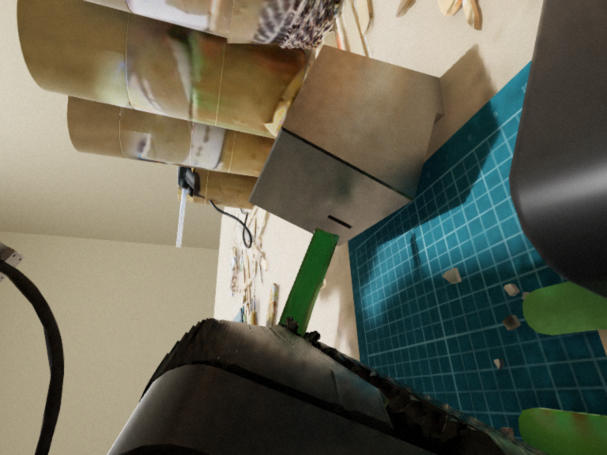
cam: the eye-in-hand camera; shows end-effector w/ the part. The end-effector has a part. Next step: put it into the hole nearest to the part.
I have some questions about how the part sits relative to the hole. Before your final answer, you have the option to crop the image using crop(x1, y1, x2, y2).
crop(230, 180, 380, 330)
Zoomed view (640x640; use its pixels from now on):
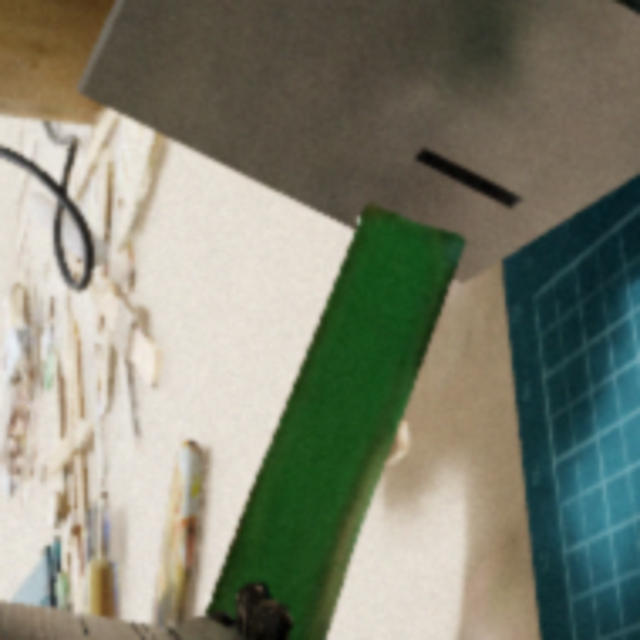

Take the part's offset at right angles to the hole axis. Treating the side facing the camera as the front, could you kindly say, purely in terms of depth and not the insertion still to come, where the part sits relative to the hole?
In front of it

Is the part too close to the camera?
Yes.

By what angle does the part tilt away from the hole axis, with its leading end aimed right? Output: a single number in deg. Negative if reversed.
0

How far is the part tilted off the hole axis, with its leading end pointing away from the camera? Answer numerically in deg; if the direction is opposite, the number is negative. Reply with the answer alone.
-1

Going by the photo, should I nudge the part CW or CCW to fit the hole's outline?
Nudge it 11° CW.

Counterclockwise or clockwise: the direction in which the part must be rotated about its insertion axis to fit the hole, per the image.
clockwise
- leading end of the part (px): (416, 220)
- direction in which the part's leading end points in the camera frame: [0.35, -0.85, 0.40]
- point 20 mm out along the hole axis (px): (398, 375)
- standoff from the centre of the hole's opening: 6.8 mm
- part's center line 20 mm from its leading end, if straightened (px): (339, 428)
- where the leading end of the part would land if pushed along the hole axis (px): (439, 156)
